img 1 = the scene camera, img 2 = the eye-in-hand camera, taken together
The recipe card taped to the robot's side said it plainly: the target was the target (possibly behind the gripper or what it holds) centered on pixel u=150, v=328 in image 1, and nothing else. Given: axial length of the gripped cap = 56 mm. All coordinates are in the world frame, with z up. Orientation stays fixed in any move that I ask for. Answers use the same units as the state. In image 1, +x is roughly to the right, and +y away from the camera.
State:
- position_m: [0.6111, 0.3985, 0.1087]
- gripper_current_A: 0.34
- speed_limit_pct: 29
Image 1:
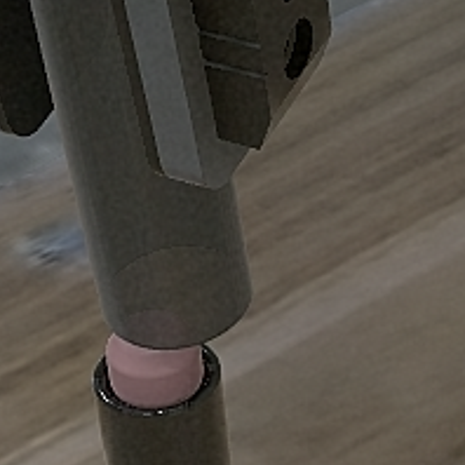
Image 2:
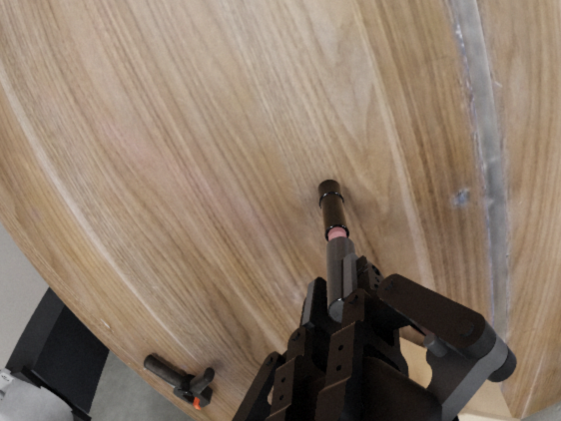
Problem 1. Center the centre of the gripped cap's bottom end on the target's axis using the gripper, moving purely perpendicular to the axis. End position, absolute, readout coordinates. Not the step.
[0.6073, 0.3966, 0.1087]
